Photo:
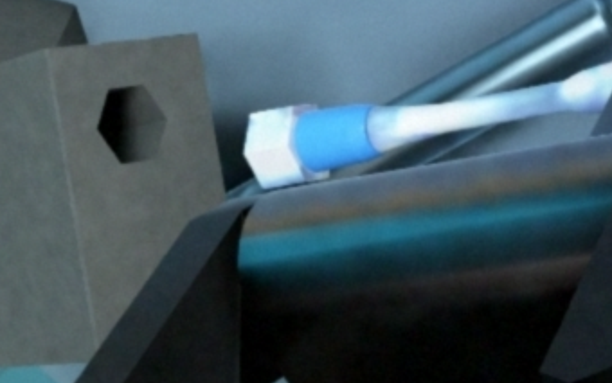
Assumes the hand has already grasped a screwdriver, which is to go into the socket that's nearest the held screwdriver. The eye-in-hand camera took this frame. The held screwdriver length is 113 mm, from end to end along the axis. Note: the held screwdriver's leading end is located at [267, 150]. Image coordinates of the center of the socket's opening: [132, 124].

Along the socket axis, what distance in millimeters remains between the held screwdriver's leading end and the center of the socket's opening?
22.0 mm
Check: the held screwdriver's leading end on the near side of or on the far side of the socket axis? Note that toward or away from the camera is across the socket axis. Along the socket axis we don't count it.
far side
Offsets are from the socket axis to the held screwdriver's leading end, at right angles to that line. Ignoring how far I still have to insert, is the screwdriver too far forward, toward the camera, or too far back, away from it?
It's too far back.
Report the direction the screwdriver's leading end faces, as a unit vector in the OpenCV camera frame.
[-0.77, 0.16, 0.62]
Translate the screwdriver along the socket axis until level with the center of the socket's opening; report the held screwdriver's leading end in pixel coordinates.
[153, 172]
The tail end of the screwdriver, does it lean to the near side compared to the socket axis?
no
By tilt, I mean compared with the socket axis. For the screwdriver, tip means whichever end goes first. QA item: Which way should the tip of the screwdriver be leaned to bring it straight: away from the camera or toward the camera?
The tip should be leaned 16° away from the camera.
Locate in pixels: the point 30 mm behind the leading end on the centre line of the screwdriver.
[508, 106]
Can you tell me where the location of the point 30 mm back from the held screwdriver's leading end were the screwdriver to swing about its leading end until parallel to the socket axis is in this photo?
[457, 112]
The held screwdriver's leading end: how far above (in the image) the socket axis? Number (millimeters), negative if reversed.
-6.2
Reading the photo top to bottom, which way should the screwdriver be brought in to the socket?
Toward the top
